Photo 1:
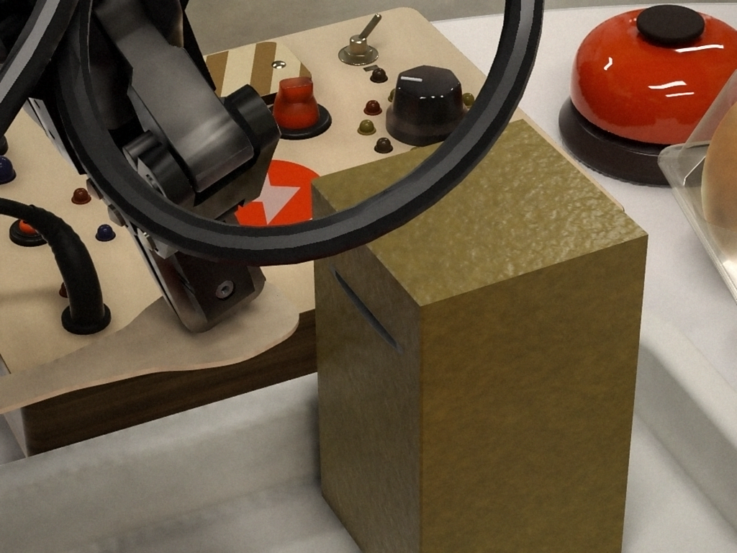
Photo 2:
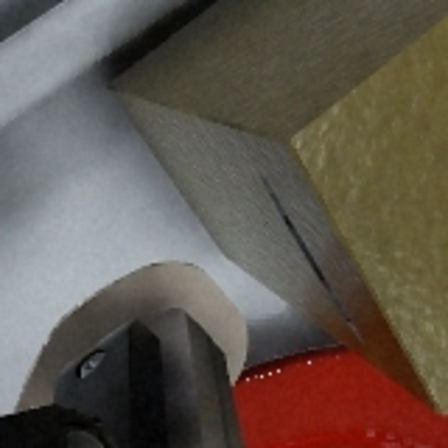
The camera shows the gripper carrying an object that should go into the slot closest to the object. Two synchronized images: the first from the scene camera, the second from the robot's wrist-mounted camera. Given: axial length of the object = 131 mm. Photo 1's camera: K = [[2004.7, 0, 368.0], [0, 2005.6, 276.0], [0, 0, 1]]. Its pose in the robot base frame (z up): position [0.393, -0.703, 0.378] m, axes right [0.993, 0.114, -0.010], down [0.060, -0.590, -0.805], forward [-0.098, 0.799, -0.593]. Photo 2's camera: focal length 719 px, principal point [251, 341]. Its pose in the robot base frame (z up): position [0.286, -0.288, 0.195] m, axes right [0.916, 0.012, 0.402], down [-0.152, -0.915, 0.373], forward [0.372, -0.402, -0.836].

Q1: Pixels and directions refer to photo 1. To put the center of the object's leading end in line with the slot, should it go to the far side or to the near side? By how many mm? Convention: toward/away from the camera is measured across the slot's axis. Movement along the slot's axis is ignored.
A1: Near side, 4.6 mm
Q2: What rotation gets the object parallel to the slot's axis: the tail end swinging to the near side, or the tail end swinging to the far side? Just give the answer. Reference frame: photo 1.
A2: Far side
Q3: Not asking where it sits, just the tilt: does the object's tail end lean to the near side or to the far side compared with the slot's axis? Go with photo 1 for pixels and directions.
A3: Near side
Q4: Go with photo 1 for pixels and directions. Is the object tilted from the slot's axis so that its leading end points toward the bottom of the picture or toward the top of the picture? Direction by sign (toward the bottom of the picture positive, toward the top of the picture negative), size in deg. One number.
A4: -1
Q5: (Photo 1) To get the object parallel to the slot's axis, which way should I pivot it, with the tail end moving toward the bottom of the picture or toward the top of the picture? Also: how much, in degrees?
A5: Up, 1°
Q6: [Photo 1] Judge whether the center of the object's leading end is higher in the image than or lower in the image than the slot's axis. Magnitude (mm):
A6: Higher, 8.1 mm
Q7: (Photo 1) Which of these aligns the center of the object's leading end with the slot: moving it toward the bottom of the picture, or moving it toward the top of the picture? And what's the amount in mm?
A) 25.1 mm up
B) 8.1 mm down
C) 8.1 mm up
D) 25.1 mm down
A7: B
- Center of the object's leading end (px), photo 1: [287, 300]
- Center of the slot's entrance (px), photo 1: [365, 311]
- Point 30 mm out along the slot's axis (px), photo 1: [250, 347]
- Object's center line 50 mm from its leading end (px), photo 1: [93, 362]
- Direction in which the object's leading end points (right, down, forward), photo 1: [0.86, -0.27, 0.42]
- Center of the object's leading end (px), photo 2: [223, 293]
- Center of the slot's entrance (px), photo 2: [314, 265]
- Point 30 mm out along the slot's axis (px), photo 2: [181, 373]
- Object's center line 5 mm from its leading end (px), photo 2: [201, 314]
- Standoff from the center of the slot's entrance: 16.3 mm
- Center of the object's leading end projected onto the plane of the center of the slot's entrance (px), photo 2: [299, 232]
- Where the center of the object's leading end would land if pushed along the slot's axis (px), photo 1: [348, 281]
